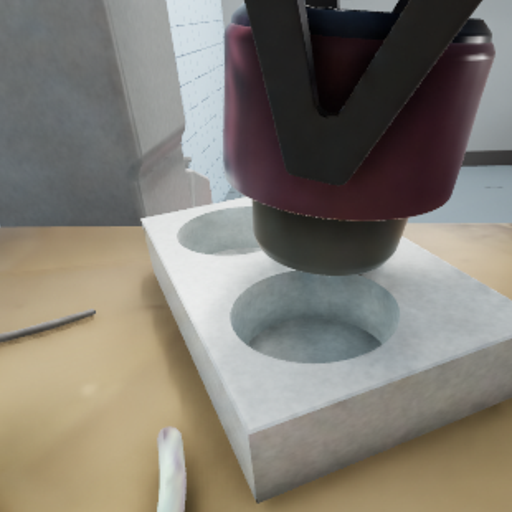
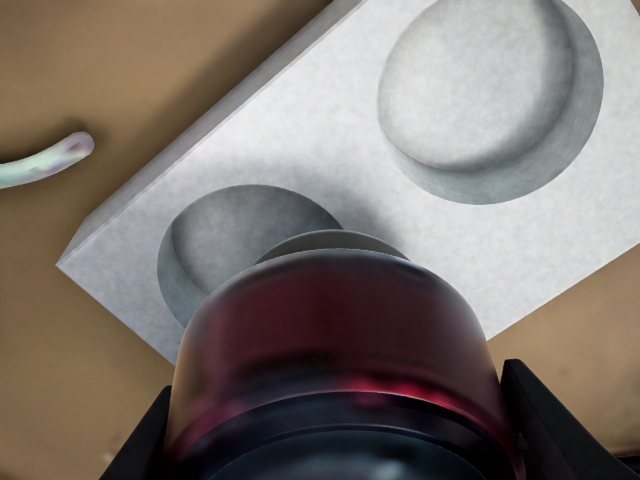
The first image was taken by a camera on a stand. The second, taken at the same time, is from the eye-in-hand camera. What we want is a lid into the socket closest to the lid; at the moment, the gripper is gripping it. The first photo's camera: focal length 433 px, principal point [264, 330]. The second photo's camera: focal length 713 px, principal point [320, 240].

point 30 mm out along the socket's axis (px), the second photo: [250, 342]
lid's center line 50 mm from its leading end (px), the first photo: [348, 78]
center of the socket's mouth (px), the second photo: [258, 277]
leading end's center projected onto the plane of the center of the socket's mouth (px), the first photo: [322, 279]
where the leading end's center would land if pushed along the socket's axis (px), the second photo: [330, 273]
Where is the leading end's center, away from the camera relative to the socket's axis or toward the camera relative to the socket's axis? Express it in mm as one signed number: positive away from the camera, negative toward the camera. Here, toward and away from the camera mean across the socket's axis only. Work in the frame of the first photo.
19
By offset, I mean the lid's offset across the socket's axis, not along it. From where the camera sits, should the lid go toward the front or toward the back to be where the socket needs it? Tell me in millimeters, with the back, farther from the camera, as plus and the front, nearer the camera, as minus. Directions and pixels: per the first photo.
-19 mm
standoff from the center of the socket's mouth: 14 mm
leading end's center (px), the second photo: [332, 301]
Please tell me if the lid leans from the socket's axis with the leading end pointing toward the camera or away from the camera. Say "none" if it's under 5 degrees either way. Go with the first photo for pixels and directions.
none
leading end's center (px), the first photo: [323, 244]
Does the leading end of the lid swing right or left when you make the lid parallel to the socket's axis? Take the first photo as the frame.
right
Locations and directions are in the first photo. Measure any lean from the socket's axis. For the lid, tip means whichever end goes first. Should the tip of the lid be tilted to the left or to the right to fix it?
The tip should be tilted to the right.
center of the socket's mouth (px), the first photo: [313, 309]
